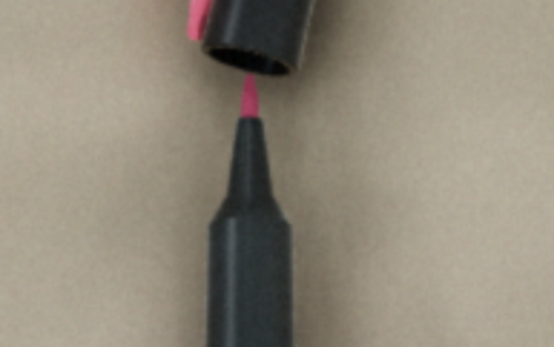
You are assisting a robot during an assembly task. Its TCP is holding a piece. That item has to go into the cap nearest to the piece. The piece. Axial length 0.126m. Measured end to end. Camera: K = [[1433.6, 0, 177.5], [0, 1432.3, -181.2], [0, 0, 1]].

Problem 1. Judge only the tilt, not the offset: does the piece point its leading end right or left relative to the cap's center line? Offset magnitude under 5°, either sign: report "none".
Left
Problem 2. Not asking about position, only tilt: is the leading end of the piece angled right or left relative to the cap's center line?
Left
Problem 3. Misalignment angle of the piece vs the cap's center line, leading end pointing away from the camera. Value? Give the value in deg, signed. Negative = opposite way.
10
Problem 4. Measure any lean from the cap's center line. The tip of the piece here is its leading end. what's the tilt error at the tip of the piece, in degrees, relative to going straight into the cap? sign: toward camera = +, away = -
-10°
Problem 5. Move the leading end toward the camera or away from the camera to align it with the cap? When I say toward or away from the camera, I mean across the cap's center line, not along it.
Away
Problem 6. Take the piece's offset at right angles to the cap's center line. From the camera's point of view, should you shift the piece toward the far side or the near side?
The far side
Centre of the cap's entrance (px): (248,61)
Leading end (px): (249,73)
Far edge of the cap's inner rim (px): (246,70)
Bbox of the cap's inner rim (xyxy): [208, 47, 289, 74]
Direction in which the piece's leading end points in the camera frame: [0.03, -0.85, 0.52]
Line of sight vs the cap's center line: 77°
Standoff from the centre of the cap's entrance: 2 mm
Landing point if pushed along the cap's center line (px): (253,57)
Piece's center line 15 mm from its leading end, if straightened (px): (215,220)
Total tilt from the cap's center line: 16°
